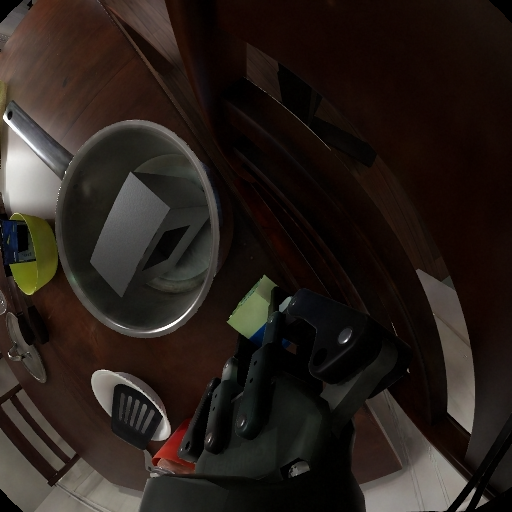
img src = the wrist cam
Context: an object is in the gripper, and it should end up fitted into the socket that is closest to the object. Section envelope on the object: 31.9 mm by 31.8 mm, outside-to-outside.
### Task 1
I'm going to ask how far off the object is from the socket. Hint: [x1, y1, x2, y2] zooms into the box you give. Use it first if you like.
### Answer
[100, 180, 290, 370]
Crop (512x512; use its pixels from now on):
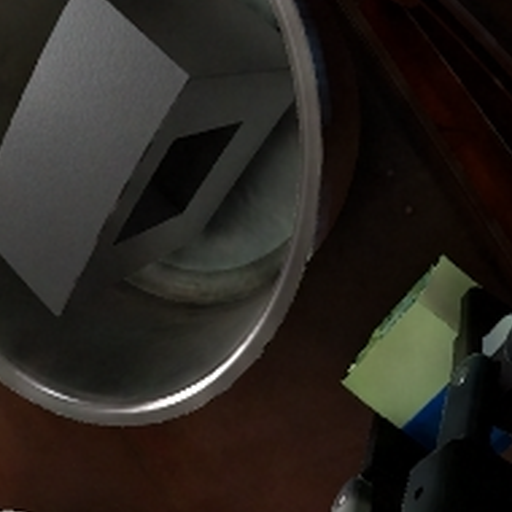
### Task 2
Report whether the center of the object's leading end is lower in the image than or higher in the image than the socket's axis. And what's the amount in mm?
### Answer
Higher, 10.8 mm
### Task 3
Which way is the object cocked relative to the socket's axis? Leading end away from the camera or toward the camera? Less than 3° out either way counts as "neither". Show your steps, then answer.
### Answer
If it were straight, the object would be seen about 95° from end-on
It's seen about 94° from end-on
Its back end leans 95 - 94 = 1° toward the camera, so its leading end points away from the camera
Answer: neither
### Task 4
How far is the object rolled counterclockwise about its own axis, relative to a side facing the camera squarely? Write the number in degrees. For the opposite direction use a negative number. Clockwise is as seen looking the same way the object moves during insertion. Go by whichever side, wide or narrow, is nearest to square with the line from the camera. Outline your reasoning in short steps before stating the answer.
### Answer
Across its leading end, its midline runs from [359, 354] to [431, 275]
Square to the camera, that would run from [354, 363] to [432, 269]
So it's rolled about 29° counterclockwise
Answer: 29
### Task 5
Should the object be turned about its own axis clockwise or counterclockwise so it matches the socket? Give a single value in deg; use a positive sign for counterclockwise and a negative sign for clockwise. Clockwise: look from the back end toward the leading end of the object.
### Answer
-2
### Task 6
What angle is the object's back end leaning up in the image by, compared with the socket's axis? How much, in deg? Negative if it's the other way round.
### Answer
1
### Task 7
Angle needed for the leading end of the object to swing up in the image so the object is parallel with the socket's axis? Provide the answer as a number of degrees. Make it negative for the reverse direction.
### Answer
1
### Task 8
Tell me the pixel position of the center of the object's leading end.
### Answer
[393, 316]
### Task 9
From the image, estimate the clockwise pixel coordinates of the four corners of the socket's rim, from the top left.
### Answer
[174, 138], [243, 121], [183, 213], [111, 247]
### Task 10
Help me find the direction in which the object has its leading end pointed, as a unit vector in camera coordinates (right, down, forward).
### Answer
[-0.77, -0.64, 0.00]
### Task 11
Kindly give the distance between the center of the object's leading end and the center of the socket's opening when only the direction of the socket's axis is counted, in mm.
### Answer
67.1 mm
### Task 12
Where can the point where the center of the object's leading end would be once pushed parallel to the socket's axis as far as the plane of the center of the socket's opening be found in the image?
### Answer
[204, 149]
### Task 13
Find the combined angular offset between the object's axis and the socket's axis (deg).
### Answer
1°
